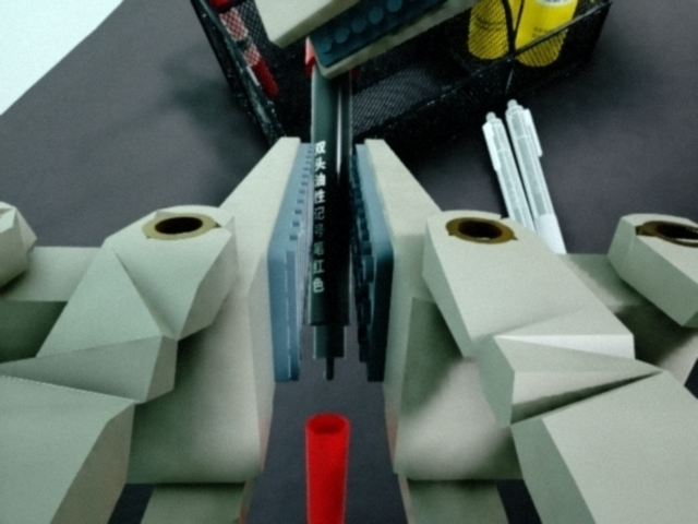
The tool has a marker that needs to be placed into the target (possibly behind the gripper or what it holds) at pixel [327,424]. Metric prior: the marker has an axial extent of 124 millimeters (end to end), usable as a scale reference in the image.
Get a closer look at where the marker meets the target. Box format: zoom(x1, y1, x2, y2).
zoom(230, 230, 510, 510)
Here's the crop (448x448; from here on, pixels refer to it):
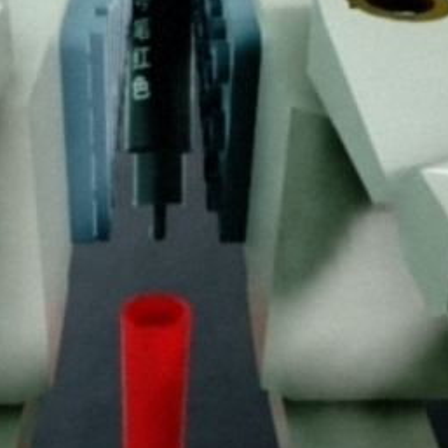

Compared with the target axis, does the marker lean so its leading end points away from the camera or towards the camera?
Towards

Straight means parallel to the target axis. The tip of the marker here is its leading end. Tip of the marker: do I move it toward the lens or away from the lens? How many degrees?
Away from the lens, 25°

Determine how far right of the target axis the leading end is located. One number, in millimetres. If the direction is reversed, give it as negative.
0.2

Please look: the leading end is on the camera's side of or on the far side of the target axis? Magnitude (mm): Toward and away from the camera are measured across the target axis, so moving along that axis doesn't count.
6.0 mm to the camera's side

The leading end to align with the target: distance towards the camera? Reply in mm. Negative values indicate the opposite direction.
-6.0

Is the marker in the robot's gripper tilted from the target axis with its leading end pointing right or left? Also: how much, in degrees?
1 deg right

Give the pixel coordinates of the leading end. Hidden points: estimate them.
(158,241)

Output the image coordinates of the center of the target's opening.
(155,311)

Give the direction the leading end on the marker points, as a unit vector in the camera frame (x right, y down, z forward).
[0.00, 0.96, -0.27]

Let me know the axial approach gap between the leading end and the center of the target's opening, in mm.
12.9

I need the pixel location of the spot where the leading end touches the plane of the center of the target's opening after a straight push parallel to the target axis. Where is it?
(157,334)

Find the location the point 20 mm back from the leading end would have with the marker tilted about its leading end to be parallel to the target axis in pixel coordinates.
(161,89)
